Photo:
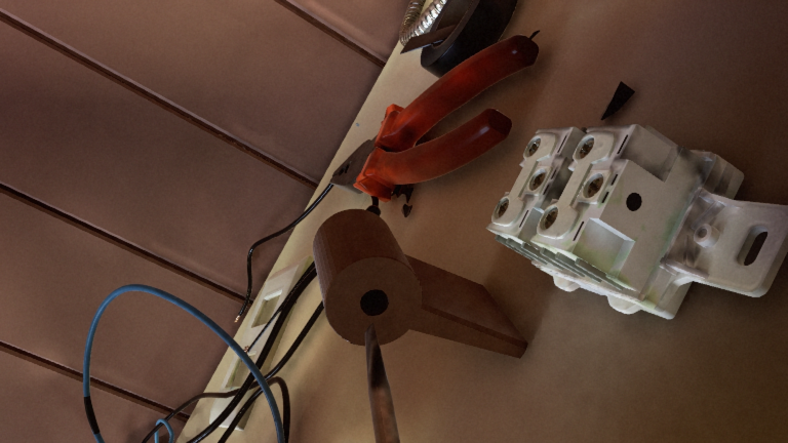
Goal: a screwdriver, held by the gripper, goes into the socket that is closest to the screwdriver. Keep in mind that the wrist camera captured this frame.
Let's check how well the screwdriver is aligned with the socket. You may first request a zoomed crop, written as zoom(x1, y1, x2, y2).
zoom(250, 180, 490, 420)
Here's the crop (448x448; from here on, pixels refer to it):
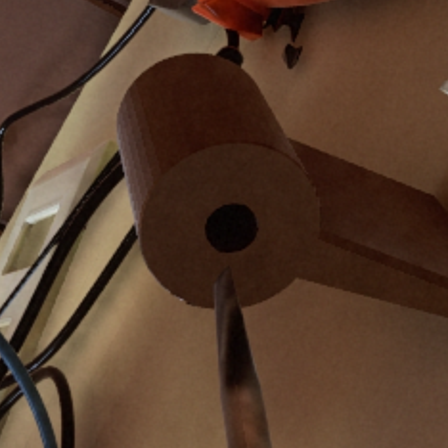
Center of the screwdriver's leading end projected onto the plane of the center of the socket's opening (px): [195, 199]
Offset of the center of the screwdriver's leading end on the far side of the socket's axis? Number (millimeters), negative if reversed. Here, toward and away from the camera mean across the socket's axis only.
-6
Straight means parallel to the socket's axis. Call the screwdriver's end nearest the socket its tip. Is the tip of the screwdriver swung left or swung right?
It's swung right.
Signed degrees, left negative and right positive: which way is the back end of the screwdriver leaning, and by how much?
-7°
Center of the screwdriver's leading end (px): [221, 276]
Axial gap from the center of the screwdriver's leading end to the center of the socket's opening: 24 mm
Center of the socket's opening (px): [231, 228]
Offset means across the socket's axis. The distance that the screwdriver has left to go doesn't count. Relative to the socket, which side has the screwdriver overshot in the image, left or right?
Left
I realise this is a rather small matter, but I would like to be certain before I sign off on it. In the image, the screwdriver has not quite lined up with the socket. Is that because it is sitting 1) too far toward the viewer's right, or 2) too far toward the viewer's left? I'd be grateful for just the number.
2
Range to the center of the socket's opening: 18.5 cm
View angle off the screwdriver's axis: 45 deg
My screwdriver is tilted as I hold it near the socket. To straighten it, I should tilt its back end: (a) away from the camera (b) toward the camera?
b
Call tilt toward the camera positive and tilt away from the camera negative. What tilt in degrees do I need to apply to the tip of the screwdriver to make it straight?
-15°
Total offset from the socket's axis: 7 mm
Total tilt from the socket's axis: 17 deg
